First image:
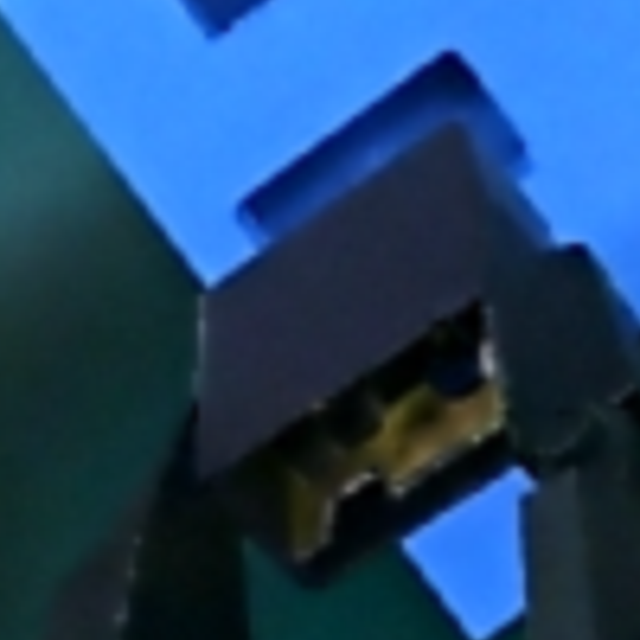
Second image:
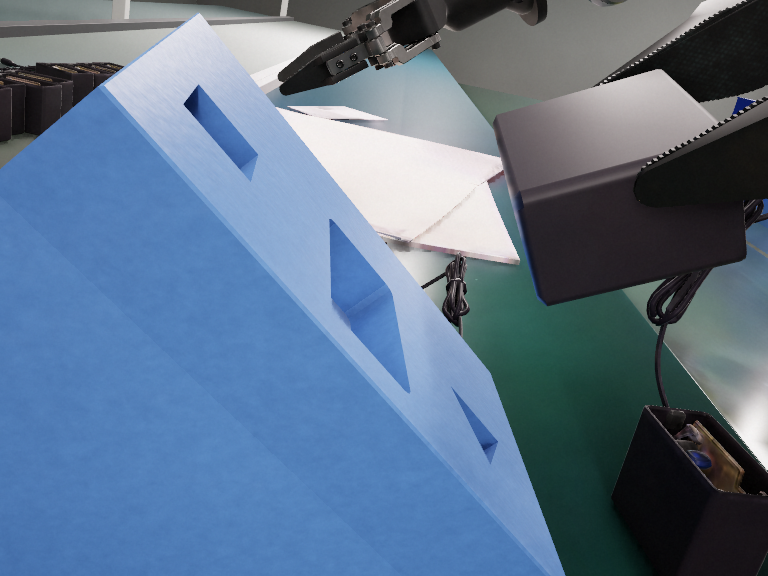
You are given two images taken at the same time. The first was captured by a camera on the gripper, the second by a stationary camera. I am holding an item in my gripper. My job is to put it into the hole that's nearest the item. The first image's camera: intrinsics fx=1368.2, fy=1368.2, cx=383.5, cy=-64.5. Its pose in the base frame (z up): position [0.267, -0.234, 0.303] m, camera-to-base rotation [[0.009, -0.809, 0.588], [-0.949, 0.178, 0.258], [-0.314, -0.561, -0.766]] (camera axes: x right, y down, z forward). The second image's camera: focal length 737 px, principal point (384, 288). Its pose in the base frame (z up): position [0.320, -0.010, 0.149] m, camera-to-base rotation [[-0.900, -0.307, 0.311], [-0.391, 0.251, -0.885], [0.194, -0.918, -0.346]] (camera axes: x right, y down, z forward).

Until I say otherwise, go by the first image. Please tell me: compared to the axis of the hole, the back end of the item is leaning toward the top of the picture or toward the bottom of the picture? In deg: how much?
Down, 20 degrees
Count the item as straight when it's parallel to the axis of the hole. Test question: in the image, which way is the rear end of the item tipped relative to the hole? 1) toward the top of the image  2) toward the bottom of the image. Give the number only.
2
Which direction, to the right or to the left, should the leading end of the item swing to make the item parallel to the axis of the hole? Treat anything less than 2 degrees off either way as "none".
Right
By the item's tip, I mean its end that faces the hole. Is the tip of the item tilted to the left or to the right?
The tip is tilted to the left.
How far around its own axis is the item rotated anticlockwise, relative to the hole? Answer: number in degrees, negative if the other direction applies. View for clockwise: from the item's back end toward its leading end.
1
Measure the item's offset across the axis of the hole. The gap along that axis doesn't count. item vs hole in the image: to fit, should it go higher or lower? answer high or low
high
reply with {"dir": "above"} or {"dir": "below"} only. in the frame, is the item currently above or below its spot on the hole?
{"dir": "below"}
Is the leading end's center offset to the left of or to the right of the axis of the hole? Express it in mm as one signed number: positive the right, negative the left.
-2.5
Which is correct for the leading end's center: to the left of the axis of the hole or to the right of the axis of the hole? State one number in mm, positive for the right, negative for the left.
-2.5
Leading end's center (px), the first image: (374, 257)
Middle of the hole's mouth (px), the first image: (385, 187)
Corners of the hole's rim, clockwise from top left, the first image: (226, 209), (453, 43), (542, 165), (317, 330)
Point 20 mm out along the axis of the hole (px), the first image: (387, 213)
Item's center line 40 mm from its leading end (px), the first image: (405, 444)
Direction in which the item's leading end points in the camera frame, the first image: [-0.11, -0.37, 0.92]
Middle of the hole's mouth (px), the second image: (366, 297)
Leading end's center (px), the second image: (512, 204)
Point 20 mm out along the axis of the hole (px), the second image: (436, 249)
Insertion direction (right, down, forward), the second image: [-0.81, 0.55, 0.21]
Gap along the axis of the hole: 40.2 mm
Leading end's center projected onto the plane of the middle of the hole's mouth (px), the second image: (367, 304)
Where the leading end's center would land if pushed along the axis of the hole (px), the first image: (371, 197)
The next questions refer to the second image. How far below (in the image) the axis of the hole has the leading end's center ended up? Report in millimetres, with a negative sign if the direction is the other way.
1.3
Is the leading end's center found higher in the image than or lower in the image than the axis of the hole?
Lower
